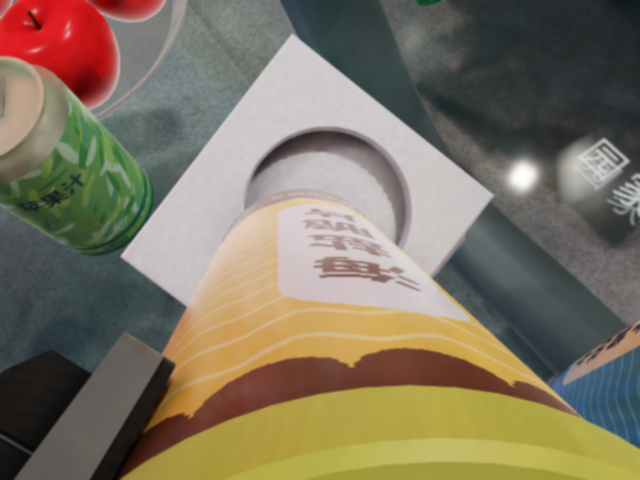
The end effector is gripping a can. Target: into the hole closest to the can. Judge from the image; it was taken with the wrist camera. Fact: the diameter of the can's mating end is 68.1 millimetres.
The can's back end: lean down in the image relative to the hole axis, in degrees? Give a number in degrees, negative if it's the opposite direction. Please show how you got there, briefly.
Leading end at [301, 273]
50 mm back along its center line: [307, 309]
If it were straight, that would be at [304, 290]
The difference has a component of 18.5 px down in the image
At about 3.14 px/mm, that's 18.5 / 3.14 = 5.9 mm
Its back end leans asin(5.9 / 50) = 7° that way, so its leading end points up in the image
Answer: 7

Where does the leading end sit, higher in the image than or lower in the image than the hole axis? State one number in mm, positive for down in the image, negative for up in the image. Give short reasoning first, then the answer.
Leading end at [301, 273], hole at [327, 212]
Gap along the axis ≈ 8.1 mm
Pushed straight in, it lands at [301, 271]
Its miss has a component of 58.8 px down in the image
Scale that way ≈ 2.42 px/mm
Offset = 58.8 / 2.42 = 24.3 mm
Answer: 24.3

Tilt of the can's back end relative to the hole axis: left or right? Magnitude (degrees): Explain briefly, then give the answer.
Leading end at [301, 273]
50 mm back along its center line: [307, 309]
If it were straight, that would be at [304, 290]
The difference has a component of 3.5 px right
At about 3.16 px/mm, that's 3.5 / 3.16 = 1.1 mm
Its back end leans asin(1.1 / 50) = 1° that way, so its leading end points left
Answer: 1° right

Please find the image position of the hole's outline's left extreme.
[240, 212]

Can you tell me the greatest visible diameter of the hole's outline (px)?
172

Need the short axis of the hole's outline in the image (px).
169

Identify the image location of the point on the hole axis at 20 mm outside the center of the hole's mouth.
[330, 212]
